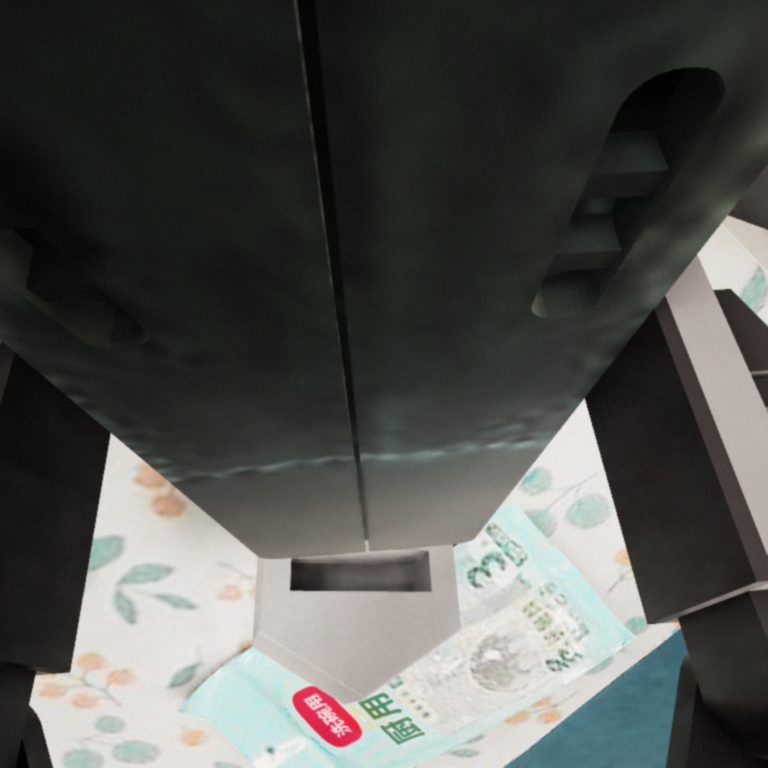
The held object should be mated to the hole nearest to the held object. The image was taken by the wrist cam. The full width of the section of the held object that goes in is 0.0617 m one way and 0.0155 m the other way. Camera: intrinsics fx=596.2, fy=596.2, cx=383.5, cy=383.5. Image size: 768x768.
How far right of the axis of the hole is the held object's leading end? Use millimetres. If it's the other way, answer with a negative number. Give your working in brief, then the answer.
Leading end at (365, 525), hole at (362, 569)
Gap along the axis ≈ 101.3 mm
Pushed straight in, it lands at (318, 593)
Its miss has a component of 42.8 px left
Scale that way ≈ 2.2 px/mm
Offset = 42.8 / 2.2 = 19.5 mm
So: -19.5

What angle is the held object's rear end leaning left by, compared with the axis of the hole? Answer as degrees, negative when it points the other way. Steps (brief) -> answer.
Leading end at (365, 525)
50 mm back along its center line: (360, 479)
If it were straight, that would be at (410, 460)
The difference has a component of 48.3 px left
At about 4.3 px/mm, that's 48.3 / 4.3 = 11.2 mm
Its rear end leans asin(11.2 / 50) = 13° that way, so its leading end points right
So: 13

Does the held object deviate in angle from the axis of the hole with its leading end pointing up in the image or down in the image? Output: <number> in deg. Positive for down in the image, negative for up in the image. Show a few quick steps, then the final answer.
Leading end at (365, 525)
50 mm back along its center line: (360, 479)
If it were straight, that would be at (410, 460)
The difference has a component of 21.2 px down in the image
At about 4.11 px/mm, that's 21.2 / 4.11 = 5.2 mm
Its rear end leans asin(5.2 / 50) = 6° that way, so its leading end points up in the image
So: -6

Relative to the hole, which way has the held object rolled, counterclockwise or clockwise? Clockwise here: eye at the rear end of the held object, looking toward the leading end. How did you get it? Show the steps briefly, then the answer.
Across its leading end, its midline runs from (271, 533) to (458, 517)
Matched to the hole, that would run from (271, 527) to (459, 522)
So it's rolled about 3° counterclockwise
So: counterclockwise

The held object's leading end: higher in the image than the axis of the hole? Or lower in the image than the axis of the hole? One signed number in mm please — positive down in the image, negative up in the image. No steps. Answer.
11.5
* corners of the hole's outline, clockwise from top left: (291, 547), (428, 550), (431, 591), (289, 590)
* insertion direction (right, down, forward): [-0.23, 0.50, 0.84]
